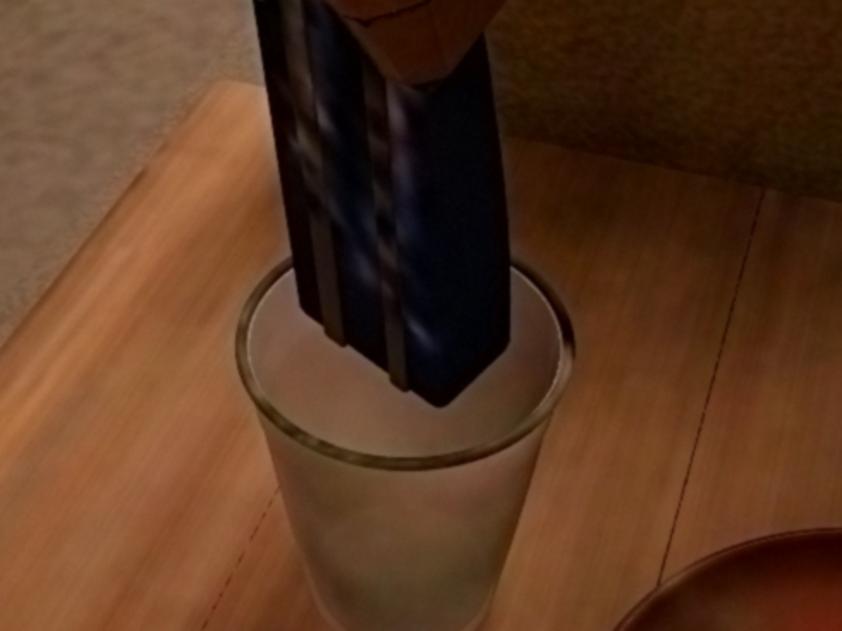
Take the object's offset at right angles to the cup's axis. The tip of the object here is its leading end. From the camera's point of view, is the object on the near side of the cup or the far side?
The near side.
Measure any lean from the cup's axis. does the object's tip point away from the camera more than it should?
yes
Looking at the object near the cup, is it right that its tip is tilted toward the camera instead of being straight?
No
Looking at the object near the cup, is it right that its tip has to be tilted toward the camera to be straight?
Yes
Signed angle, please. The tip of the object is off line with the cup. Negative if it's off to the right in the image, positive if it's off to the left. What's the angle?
-3°
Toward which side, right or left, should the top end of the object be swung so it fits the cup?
right
